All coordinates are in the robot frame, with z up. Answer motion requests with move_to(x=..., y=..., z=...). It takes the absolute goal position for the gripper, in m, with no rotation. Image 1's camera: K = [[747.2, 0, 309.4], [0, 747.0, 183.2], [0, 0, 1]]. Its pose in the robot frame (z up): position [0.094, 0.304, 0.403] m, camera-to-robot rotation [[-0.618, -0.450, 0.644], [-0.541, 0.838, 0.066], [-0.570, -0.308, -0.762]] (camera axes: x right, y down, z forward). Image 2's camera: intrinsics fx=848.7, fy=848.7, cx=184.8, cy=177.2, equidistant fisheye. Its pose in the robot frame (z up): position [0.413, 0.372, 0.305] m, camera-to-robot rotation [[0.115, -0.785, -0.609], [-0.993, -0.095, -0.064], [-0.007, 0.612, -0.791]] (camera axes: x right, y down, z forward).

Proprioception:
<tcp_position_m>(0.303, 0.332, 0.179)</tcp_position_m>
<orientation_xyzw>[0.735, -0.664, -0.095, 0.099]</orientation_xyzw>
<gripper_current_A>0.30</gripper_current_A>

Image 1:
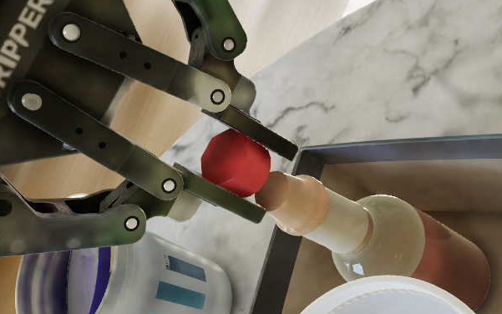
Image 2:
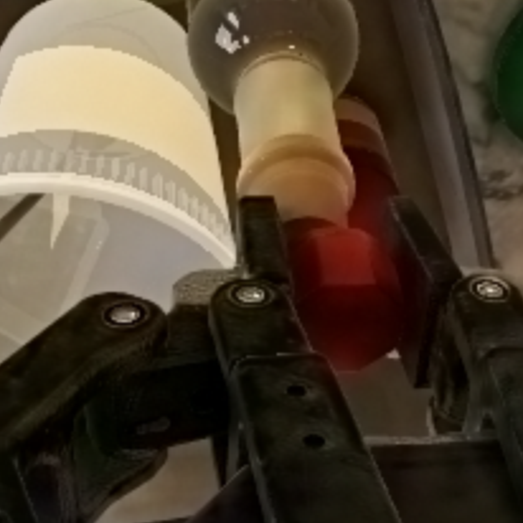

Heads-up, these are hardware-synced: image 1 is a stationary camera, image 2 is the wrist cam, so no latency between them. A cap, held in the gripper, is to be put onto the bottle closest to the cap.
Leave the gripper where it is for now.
move_to(x=0.303, y=0.332, z=0.179)

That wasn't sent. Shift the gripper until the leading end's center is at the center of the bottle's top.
move_to(x=0.298, y=0.334, z=0.166)
